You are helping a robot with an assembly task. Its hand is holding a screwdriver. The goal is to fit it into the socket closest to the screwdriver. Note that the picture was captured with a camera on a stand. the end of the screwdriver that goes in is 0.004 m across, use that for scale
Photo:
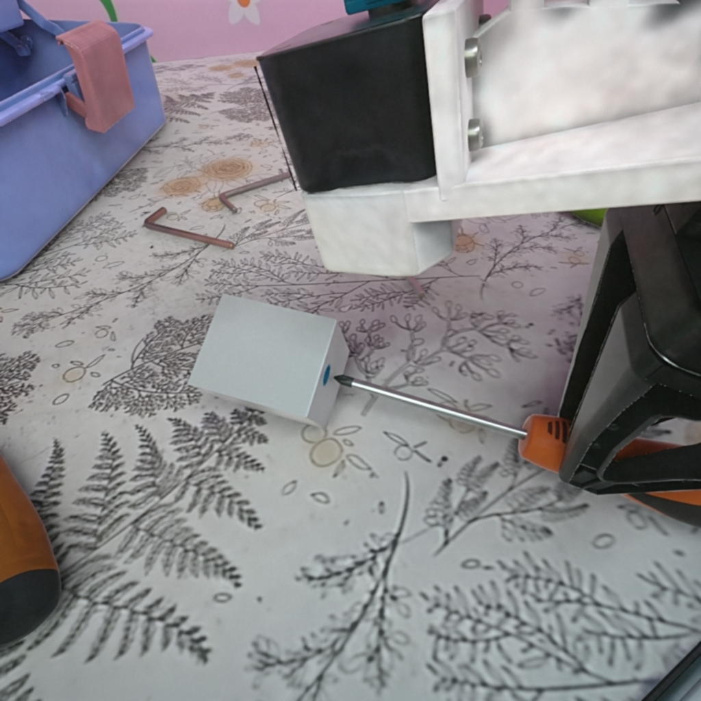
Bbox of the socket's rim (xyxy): [323, 366, 329, 383]
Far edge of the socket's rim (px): (328, 375)
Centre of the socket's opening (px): (326, 375)
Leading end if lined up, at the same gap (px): (327, 375)
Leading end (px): (334, 377)
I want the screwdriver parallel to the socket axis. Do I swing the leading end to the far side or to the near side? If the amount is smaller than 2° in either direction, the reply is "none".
none
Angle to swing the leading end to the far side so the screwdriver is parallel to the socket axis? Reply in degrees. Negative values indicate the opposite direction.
1
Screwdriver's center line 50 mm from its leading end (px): (463, 416)
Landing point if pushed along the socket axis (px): (333, 376)
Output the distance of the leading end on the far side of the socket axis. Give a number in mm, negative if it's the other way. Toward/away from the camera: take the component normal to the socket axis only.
11.4
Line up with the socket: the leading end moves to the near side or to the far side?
Near side
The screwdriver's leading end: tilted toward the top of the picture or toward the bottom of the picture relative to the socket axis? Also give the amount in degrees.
Up, 2°
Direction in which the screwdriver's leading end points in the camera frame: [-0.95, -0.28, 0.17]
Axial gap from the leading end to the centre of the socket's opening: 0.3 mm
